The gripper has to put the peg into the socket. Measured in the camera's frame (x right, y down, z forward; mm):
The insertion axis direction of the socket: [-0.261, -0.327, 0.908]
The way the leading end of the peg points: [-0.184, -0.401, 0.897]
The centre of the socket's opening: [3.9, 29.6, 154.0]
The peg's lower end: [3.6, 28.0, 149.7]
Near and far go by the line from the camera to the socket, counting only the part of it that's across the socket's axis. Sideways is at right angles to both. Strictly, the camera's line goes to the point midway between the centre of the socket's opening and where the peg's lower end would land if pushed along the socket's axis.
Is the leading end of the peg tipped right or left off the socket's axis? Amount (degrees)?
Right, 6°

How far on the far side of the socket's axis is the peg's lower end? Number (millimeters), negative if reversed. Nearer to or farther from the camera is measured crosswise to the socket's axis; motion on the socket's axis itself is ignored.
-3

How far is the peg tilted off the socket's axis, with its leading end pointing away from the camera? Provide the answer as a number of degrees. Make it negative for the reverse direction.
-2
